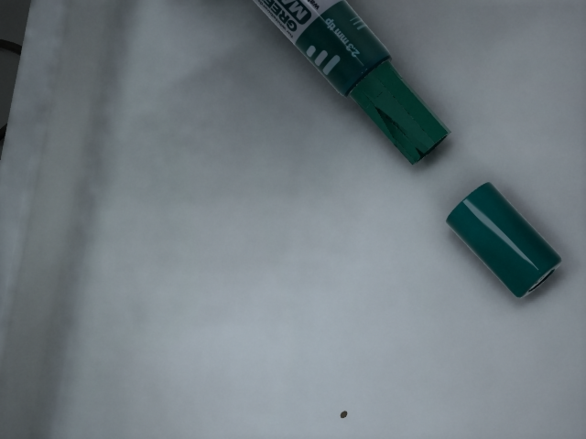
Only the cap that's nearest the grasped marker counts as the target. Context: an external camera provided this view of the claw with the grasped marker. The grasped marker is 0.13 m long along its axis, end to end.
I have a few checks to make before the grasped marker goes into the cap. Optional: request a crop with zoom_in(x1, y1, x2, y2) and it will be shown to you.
zoom_in(260, 0, 570, 310)
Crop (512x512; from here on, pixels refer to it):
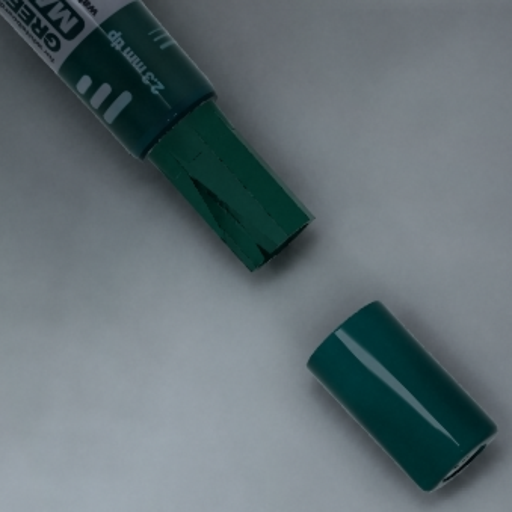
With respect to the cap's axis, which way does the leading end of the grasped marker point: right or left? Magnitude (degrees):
1° left
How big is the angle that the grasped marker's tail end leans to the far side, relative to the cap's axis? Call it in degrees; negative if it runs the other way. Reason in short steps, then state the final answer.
Leading end at [283, 245]
50 mm back along its center line: [103, 43]
If it were straight, that would be at [105, 55]
The difference has a component of 12.8 px to the near side
At about 1.73 px/mm, that's 12.8 / 1.73 = 7.4 mm
Its tail end leans asin(7.4 / 50) = 9° that way, so its leading end points to the far side
=> -9
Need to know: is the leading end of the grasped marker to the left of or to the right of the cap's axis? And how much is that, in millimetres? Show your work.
Leading end at [283, 245], cap at [343, 333]
Gap along the axis ≈ 20.3 mm
Pushed straight in, it lands at [358, 325]
Its miss has a component of 16.6 px right
Scale that way ≈ 5.59 px/mm
Offset = 16.6 / 5.59 = 3.0 mm
=> 3.0 mm right
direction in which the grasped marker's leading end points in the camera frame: [0.65, 0.75, -0.10]
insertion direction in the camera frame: [0.65, 0.72, -0.25]
